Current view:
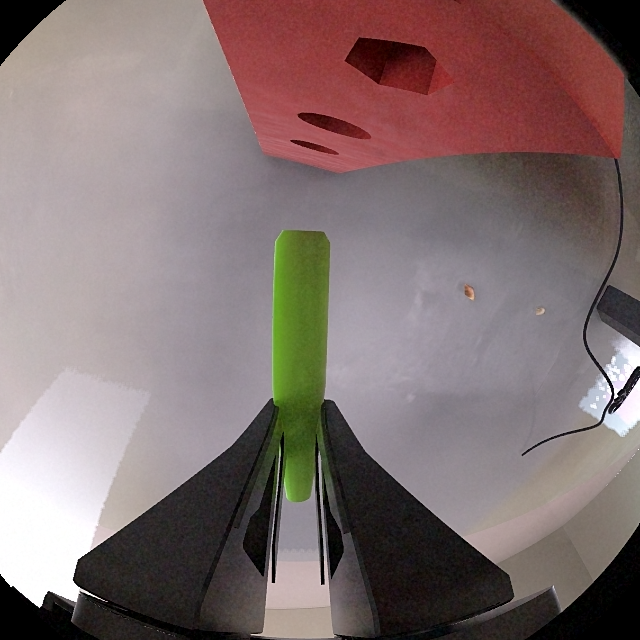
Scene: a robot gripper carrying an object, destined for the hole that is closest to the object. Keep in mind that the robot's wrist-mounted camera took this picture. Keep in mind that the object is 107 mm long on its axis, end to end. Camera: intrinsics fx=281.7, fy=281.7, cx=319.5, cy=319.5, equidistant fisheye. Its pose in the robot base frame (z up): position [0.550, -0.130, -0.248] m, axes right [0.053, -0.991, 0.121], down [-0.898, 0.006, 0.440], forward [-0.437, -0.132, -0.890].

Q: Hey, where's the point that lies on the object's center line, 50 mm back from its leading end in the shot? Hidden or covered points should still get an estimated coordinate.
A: [299, 389]
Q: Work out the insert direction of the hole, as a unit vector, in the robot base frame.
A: [0.98, -0.22, 0.00]
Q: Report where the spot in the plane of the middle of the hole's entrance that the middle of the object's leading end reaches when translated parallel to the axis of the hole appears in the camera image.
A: [333, 128]
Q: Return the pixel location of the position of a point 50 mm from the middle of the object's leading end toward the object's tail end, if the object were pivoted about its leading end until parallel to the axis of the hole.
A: [268, 373]
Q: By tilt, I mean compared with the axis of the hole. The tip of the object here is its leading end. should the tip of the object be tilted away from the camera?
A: no
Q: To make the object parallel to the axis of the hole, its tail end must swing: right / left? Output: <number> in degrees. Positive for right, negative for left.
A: -13
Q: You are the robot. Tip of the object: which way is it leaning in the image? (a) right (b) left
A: b
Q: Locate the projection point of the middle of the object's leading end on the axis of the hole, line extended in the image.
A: [304, 232]
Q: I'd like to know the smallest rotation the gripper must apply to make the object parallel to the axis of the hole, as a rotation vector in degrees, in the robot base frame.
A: [-2, -9, -12]
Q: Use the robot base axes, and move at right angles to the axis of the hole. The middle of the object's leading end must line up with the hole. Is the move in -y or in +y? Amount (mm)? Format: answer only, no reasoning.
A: 0.0 mm
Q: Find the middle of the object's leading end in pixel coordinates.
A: [303, 230]
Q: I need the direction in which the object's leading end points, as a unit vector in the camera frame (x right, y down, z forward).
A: [0.04, -0.96, -0.29]
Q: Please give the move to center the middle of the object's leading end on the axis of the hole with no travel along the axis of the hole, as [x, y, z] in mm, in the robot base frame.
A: [0.0, 0.0, 3.4]
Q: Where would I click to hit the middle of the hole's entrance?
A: [335, 126]
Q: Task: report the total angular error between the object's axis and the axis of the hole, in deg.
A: 15 degrees
